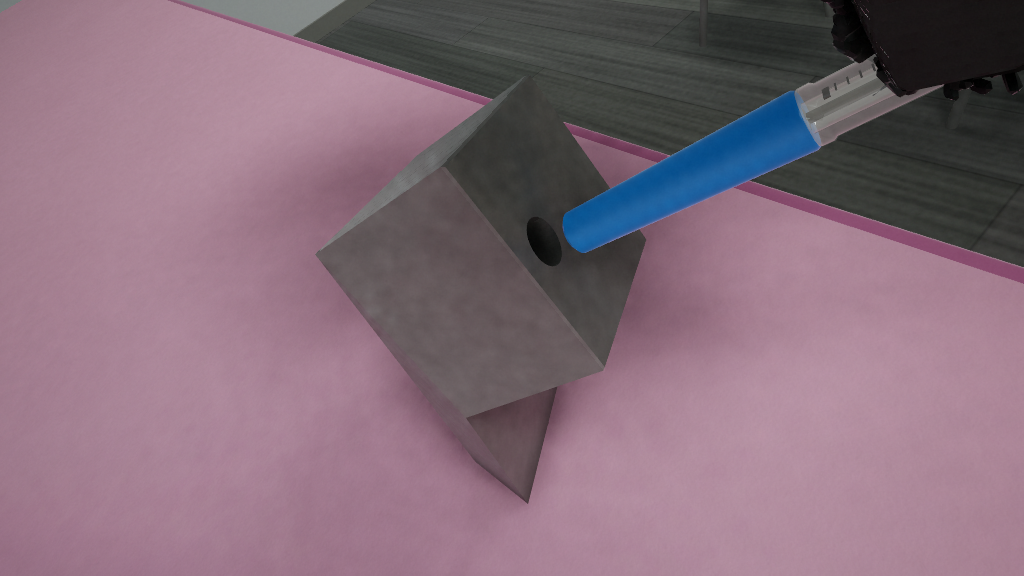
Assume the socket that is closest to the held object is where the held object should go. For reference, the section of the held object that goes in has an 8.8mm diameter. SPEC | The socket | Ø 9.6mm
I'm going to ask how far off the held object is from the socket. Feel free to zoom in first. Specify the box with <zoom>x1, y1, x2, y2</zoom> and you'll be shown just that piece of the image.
<zoom>460, 90, 780, 410</zoom>
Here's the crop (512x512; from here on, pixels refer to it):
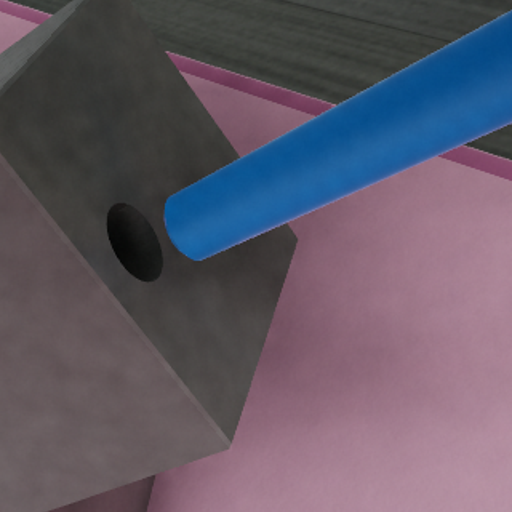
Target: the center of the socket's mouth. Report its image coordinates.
(135, 242)
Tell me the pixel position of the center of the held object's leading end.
(180, 230)
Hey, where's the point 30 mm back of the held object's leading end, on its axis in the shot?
(437, 104)
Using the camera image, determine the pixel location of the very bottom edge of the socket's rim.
(155, 280)
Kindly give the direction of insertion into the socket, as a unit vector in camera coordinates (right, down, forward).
[-0.73, 0.35, 0.59]
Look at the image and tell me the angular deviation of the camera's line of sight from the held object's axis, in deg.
62°
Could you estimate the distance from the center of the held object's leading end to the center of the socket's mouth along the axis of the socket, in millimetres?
5.3 mm
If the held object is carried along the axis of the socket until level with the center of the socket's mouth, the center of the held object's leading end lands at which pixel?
(144, 249)
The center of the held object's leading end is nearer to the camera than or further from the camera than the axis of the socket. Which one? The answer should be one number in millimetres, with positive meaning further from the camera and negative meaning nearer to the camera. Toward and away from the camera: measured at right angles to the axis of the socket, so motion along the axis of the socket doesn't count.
0.9
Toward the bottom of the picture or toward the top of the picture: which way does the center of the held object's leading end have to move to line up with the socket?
up
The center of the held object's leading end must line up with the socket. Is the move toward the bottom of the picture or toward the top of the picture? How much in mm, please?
up, 1.2 mm
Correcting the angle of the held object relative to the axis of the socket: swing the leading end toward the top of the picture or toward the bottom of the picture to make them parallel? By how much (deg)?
down, 1°
